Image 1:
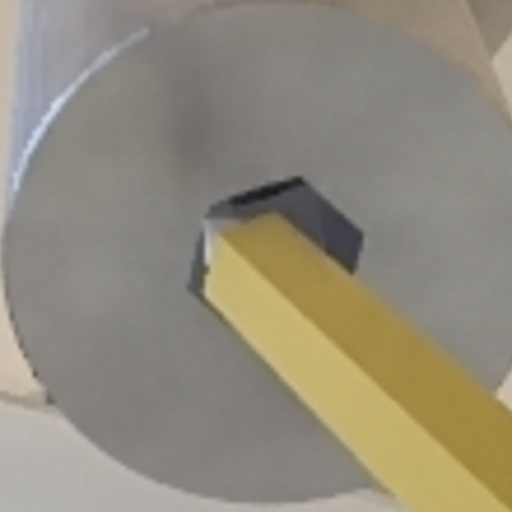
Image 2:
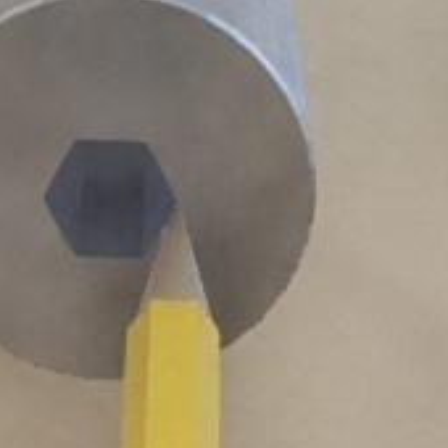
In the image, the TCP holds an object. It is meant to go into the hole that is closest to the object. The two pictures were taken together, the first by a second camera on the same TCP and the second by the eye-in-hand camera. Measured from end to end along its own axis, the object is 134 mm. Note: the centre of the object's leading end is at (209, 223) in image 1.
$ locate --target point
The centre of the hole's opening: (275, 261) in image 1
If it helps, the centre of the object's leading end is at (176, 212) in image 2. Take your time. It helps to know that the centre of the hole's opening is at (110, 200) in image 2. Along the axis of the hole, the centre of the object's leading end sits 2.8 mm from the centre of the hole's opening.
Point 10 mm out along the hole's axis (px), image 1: (284, 316)
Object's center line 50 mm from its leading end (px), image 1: (403, 406)
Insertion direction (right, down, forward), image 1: [-0.06, -0.38, 0.92]
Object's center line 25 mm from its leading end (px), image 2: (171, 404)
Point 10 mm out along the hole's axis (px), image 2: (106, 248)
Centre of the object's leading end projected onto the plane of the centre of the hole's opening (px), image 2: (176, 198)
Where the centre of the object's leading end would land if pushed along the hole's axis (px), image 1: (207, 208)

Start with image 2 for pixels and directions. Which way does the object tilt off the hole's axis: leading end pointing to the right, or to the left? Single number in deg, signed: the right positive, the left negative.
0

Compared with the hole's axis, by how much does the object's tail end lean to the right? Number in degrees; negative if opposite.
0

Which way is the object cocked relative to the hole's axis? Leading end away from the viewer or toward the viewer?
Toward

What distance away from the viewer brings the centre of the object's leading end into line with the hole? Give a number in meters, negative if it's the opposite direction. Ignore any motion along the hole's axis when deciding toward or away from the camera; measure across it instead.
0.000

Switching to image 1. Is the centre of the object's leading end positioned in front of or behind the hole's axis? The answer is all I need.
In front

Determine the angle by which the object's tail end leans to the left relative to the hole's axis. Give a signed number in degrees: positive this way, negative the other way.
-11

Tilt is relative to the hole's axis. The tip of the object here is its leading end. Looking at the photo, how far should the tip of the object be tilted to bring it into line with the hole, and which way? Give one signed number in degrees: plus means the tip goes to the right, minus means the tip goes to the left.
11°
